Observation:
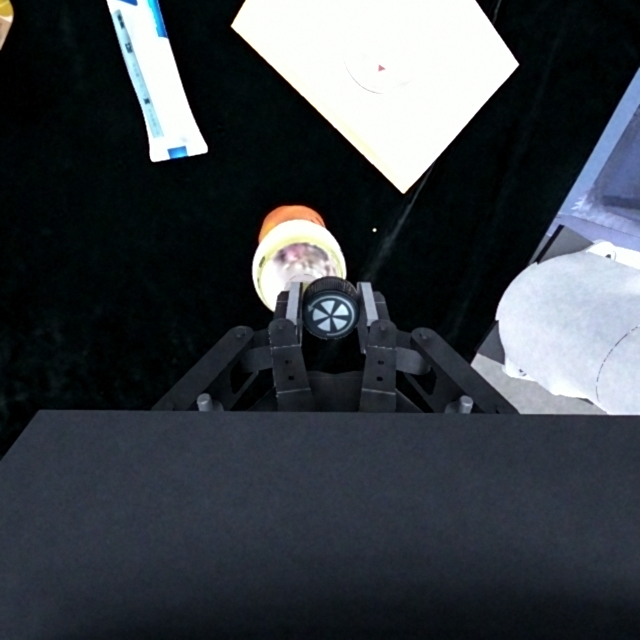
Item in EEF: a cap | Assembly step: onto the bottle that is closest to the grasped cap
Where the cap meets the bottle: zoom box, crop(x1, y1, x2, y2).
crop(240, 230, 400, 390)
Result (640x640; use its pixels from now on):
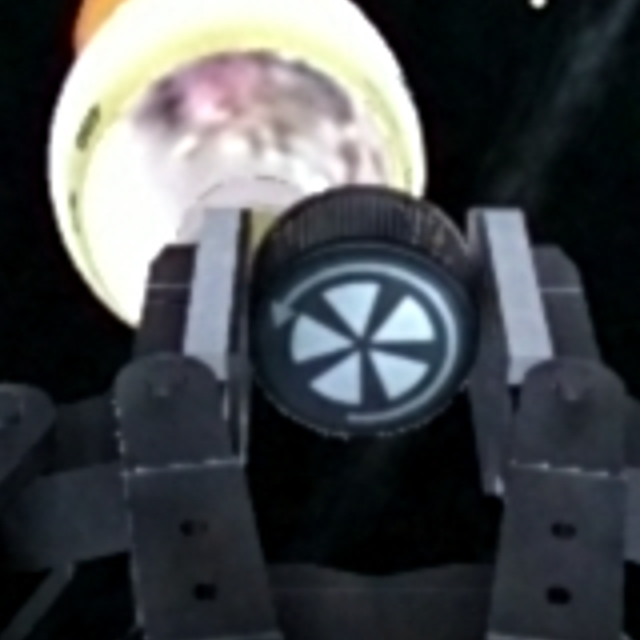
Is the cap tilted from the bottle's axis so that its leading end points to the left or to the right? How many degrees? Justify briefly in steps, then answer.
Leading end at (360, 284)
10 mm back along its center line: (361, 320)
If it were straight, that would be at (370, 309)
The difference has a component of 10.6 px to the left
At about 7.4 px/mm, that's 10.6 / 7.4 = 1.4 mm
Its tail end leans asin(1.4 / 10) = 8° that way, so its leading end points to the right
=> Right, 8 degrees
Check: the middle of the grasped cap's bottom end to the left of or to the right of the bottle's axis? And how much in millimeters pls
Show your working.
Leading end at (360, 284), bottle at (259, 282)
Gap along the axis ≈ 9.1 mm
Pushed straight on, it lands at (353, 263)
Its miss has a component of 95.1 px to the right
Scale that way ≈ 6.84 px/mm
Offset = 95.1 / 6.84 = 13.9 mm
=> Right, 13.9 mm
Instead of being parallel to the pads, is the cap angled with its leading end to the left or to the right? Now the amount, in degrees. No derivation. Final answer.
0 degrees
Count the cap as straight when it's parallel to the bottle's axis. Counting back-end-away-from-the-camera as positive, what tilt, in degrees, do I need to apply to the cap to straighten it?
-8 degrees
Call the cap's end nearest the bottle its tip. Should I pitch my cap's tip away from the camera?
Yes.
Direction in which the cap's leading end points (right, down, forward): [0.01, -0.54, 0.84]
